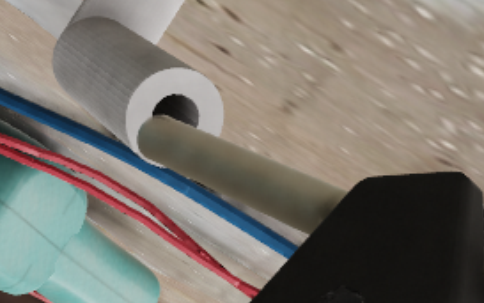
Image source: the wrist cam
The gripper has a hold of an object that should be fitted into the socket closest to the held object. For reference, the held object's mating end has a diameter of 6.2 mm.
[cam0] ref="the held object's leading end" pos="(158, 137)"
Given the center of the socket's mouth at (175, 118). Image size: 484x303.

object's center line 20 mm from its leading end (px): (237, 173)

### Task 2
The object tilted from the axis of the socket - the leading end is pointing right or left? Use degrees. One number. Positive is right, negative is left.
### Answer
-11

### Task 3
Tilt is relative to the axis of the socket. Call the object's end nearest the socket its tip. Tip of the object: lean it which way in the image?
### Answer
Right

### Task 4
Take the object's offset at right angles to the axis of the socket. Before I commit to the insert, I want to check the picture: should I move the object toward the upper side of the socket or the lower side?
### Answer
Move it toward the lower side in the picture.

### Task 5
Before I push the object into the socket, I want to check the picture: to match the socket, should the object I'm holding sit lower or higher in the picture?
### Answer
lower

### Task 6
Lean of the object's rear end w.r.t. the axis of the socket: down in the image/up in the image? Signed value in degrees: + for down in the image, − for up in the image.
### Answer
0
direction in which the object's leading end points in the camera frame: [-0.59, -0.26, 0.77]
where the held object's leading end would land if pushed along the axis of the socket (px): (117, 104)
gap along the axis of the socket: 19.2 mm
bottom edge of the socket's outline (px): (176, 142)
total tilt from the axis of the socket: 11 degrees
